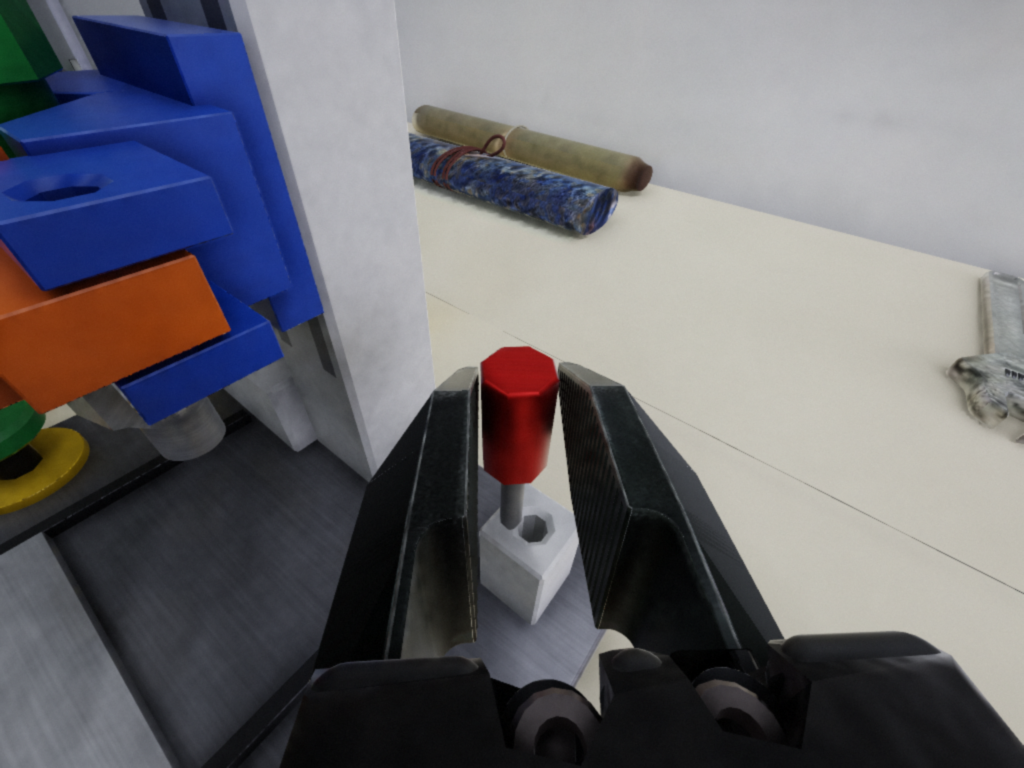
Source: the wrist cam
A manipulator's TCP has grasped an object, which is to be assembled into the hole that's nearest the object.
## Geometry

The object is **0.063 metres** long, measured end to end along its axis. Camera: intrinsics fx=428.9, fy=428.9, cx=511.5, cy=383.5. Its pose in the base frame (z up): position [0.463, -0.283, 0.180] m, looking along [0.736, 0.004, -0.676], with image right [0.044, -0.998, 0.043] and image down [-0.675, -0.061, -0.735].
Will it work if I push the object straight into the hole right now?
No. Move the object 6.7 mm right and 3.0 mm away from the camera. Then slide it straight in.
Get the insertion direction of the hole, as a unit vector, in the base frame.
[0.00, 0.00, -1.00]
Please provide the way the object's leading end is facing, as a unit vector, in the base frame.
[0.02, -0.01, -1.00]
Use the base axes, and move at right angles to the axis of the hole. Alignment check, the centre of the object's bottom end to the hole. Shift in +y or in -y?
-y
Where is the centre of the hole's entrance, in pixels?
(532, 525)
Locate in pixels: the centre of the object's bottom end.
(510, 526)
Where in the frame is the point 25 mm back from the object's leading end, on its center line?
(512, 478)
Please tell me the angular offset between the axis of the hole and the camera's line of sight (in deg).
30
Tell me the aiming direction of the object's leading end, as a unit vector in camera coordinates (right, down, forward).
[-0.03, 0.72, 0.69]
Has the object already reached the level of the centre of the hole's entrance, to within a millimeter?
No
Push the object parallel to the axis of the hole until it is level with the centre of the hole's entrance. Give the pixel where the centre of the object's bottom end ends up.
(509, 531)
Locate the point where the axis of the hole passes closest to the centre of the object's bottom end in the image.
(533, 520)
